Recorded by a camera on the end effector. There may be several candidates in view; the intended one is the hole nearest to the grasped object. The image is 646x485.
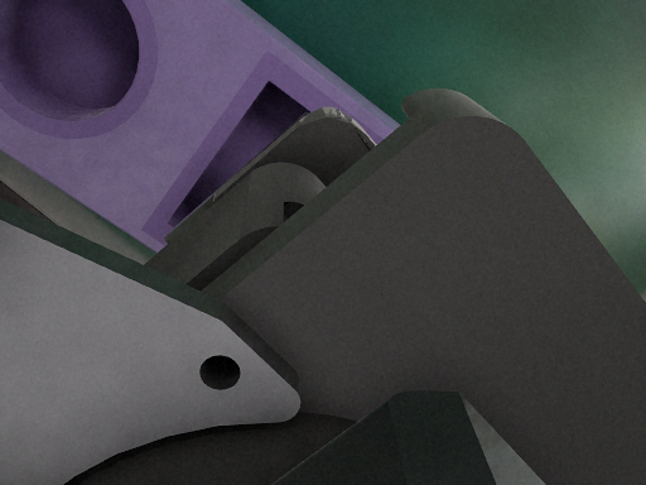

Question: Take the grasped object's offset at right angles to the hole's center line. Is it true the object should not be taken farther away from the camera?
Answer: Yes

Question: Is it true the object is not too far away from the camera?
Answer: No

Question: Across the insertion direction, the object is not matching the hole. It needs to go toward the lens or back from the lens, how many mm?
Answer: Toward the lens, 3 mm.

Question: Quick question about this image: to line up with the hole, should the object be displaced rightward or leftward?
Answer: It should be displaced leftward.

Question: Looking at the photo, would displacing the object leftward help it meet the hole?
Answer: Yes

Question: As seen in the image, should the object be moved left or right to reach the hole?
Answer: Left

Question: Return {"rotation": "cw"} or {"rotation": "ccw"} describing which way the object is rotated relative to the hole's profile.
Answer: {"rotation": "cw"}

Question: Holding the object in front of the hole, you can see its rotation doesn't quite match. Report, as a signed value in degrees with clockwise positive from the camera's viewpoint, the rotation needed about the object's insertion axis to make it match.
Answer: -12 degrees

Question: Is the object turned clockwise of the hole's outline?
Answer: Yes.
